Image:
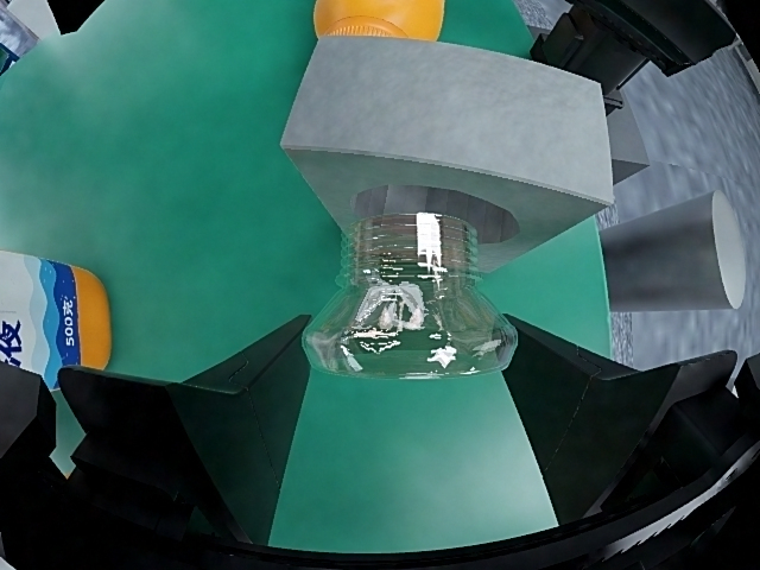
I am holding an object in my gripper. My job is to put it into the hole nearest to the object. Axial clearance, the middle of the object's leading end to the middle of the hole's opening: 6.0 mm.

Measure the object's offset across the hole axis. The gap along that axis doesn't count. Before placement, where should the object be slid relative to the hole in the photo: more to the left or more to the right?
It should be slid more to the right.
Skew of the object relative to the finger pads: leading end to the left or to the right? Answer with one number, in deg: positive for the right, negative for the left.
0
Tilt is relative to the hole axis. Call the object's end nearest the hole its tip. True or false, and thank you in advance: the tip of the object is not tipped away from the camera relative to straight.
False
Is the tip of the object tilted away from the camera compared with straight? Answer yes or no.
yes
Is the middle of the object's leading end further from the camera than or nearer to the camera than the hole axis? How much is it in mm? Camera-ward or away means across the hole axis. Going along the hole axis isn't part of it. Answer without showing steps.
1.1 mm further
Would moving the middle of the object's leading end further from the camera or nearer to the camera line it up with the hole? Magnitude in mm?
1.1 mm nearer
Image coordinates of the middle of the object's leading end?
(409, 235)
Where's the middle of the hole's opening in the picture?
(434, 220)
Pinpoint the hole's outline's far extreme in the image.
(428, 240)
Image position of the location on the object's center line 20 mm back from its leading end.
(410, 296)
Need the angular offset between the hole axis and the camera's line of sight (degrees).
73
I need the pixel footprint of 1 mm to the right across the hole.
3.1
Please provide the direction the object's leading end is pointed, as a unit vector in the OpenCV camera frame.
[0.00, -0.99, 0.15]
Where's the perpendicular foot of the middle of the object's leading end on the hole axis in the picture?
(431, 238)
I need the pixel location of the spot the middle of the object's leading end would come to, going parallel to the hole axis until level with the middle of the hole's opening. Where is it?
(412, 218)
